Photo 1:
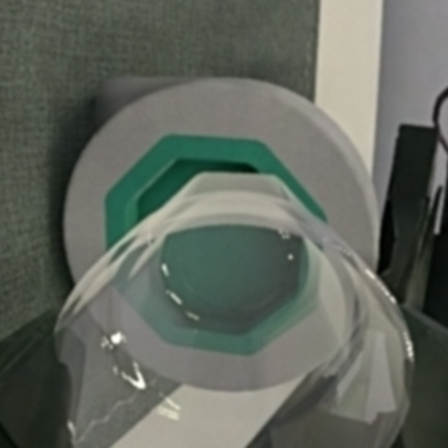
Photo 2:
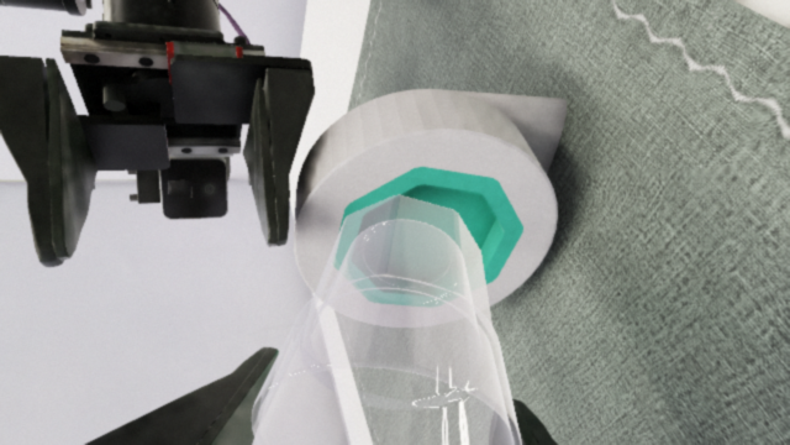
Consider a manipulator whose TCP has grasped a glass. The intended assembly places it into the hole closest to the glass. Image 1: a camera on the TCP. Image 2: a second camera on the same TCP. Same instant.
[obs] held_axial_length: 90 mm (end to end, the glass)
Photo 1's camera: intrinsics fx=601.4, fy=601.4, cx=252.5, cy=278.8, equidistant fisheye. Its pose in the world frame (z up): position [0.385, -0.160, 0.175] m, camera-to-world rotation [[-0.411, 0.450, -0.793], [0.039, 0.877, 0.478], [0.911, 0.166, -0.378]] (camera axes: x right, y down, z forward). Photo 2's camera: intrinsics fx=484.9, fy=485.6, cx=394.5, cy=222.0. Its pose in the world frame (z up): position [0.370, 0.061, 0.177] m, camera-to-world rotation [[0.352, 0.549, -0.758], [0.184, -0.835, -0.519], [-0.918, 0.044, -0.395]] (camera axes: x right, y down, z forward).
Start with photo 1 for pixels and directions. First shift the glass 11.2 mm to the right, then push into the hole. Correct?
No. That move goes the wrong way. Tilt the glass's rear end 13° to the left, pivoting on its leading end. Move the glass 11.2 mm to the left. Then slide it straight in.

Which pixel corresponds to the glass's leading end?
[234, 258]

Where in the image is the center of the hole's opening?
[209, 250]

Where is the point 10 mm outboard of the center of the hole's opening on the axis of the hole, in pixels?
[202, 258]

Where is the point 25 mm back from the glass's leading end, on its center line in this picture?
[234, 284]

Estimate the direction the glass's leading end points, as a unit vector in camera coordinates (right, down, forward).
[-0.02, -0.37, 0.93]

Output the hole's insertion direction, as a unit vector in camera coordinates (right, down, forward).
[0.20, -0.36, 0.91]

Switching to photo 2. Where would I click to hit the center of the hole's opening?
[427, 246]

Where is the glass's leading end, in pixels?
[406, 254]

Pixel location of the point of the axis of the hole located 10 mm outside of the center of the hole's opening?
[431, 261]

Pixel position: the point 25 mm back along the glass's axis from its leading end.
[402, 294]

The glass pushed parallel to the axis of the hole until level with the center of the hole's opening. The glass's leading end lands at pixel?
[404, 244]

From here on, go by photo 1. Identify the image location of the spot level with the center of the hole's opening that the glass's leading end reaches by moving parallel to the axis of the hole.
[239, 252]

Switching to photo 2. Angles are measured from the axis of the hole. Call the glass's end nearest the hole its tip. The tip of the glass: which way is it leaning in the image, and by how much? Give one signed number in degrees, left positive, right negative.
-12°

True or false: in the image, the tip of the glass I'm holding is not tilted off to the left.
True
